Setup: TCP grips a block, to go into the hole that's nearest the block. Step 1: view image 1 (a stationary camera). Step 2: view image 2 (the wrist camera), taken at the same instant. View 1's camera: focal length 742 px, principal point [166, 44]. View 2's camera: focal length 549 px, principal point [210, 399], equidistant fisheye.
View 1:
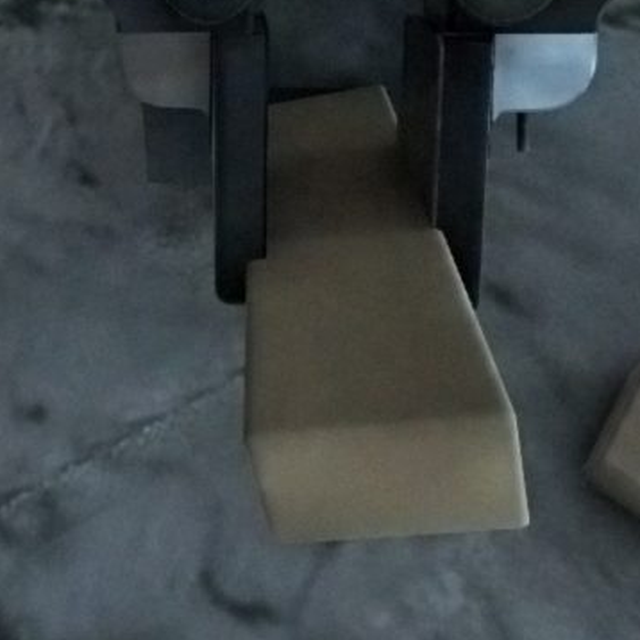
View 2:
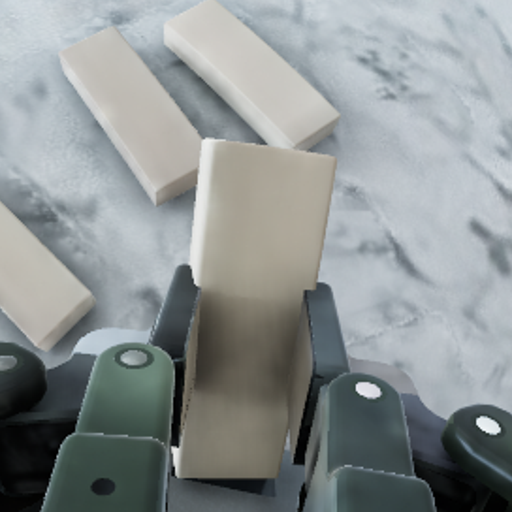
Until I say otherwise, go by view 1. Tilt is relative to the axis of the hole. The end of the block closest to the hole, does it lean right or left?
It leans left.

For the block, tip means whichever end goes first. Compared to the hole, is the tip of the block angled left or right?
Left.

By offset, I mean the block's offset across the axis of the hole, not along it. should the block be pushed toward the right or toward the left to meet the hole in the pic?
toward the left

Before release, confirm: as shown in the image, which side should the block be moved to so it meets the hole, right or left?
Left

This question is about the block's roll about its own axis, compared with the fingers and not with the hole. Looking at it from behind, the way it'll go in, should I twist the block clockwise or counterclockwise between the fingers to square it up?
clockwise

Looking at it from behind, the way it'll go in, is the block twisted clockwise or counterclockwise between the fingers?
counterclockwise

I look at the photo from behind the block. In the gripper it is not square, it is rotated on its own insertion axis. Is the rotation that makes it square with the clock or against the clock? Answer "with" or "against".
with

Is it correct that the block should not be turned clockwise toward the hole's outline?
No
